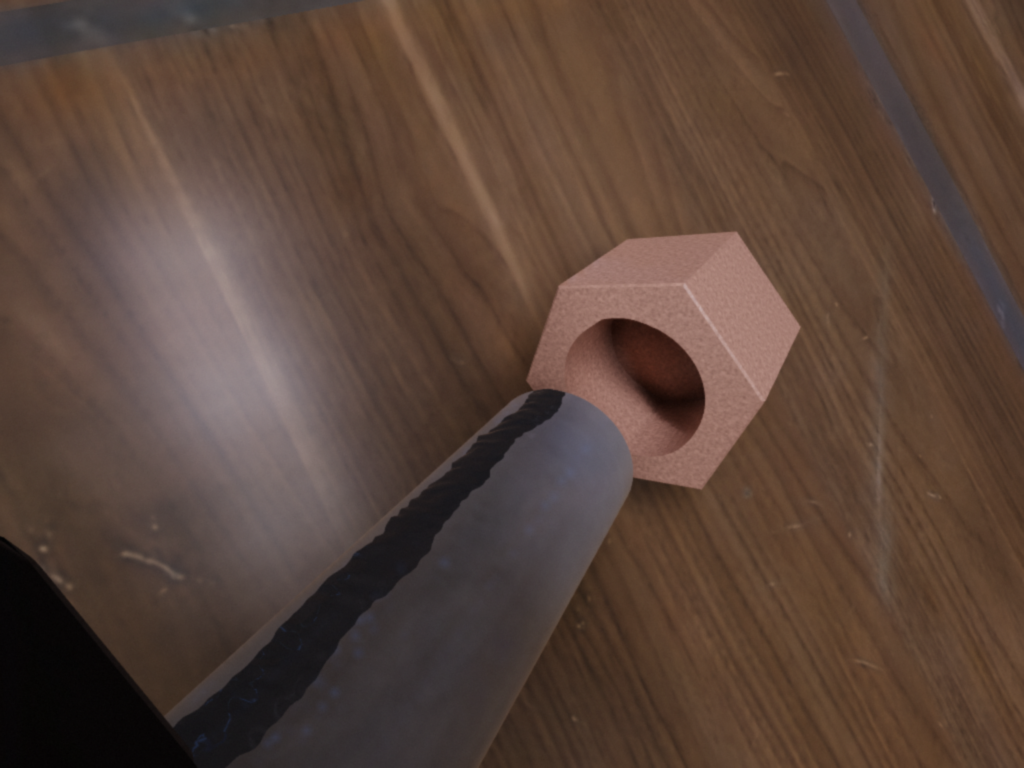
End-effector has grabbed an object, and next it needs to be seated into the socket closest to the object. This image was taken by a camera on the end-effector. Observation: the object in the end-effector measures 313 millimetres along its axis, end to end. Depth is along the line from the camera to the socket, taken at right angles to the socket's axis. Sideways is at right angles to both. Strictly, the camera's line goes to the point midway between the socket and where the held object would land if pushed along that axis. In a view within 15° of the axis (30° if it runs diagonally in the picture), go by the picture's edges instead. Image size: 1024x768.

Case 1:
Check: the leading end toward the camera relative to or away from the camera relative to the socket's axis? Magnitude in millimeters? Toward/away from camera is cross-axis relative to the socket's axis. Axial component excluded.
Away, 15.3 mm
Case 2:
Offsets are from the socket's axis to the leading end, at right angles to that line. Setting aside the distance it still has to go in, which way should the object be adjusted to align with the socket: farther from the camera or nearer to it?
Nearer
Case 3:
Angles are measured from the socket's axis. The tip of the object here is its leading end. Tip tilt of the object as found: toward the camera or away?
As found, the tip is tilted 6° away from the camera.
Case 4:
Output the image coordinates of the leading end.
[561, 457]
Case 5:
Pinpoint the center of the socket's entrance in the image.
[630, 390]
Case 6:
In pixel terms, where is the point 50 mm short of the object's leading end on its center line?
[477, 564]
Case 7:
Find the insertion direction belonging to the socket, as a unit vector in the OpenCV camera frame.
[0.54, -0.44, 0.72]
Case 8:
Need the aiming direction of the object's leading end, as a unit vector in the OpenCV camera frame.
[0.46, -0.39, 0.80]
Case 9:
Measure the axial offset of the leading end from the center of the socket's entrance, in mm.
27.8 mm
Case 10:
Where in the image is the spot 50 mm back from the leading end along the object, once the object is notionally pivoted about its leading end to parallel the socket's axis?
[463, 569]
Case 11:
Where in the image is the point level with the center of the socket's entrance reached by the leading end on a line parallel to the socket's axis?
[600, 413]
